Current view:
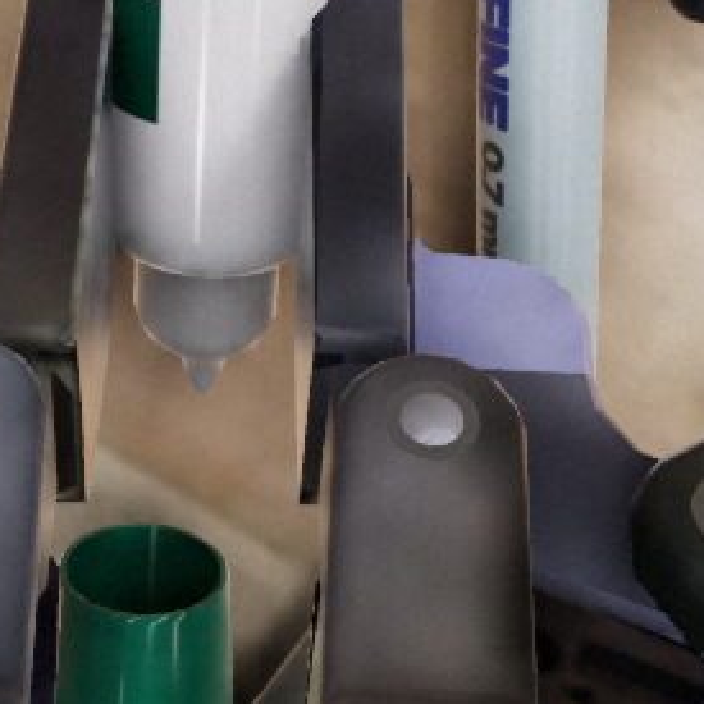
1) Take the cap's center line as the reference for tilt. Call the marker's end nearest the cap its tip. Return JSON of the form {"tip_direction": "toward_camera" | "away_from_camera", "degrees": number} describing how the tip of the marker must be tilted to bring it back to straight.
{"tip_direction": "toward_camera", "degrees": 5}
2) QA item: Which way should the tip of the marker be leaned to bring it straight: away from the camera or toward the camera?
The tip should be leaned 5° toward the camera.
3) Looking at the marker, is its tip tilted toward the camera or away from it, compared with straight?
away
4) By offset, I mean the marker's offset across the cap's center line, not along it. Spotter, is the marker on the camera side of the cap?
Yes
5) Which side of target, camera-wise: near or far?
Near.
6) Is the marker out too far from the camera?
No
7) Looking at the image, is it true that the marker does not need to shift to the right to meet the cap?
Yes
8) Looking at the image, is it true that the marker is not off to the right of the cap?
No
